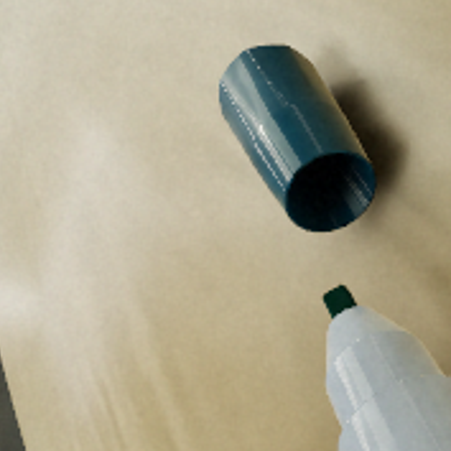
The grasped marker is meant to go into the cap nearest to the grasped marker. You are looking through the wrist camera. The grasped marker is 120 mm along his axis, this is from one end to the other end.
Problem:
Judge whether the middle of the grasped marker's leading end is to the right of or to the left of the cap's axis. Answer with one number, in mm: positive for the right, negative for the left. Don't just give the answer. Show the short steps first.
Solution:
Leading end at (336, 293), cap at (331, 192)
Gap along the axis ≈ 21.3 mm
Pushed straight in, it lands at (287, 202)
Its miss has a component of 43.2 px to the left
Scale that way ≈ 7.16 px/mm
Offset = 43.2 / 7.16 = 6.0 mm
=> -6.0
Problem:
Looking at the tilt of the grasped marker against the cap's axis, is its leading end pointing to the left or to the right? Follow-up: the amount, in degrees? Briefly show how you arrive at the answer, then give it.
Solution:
Leading end at (336, 293)
20 mm back along its center line: (394, 404)
If it were straight, that would be at (396, 404)
The difference has a component of 1.6 px to the left
At about 9.23 px/mm, that's 1.6 / 9.23 = 0.2 mm
Its tail end leans asin(0.2 / 20) = 1° that way, so its leading end points to the right
=> Right, 1°
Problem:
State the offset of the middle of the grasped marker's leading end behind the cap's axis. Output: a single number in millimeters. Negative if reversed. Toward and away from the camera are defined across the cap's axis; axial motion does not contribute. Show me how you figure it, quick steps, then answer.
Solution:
Leading end at (336, 293), cap at (331, 192)
Gap along the axis ≈ 21.3 mm
Pushed straight in, it lands at (287, 202)
Its miss has a component of 13.4 px toward the viewer
Scale that way ≈ 5.58 px/mm
Offset = 13.4 / 5.58 = 2.4 mm
=> -2.4
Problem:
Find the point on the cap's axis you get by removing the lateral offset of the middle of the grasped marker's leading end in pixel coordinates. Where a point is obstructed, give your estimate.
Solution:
(385, 280)
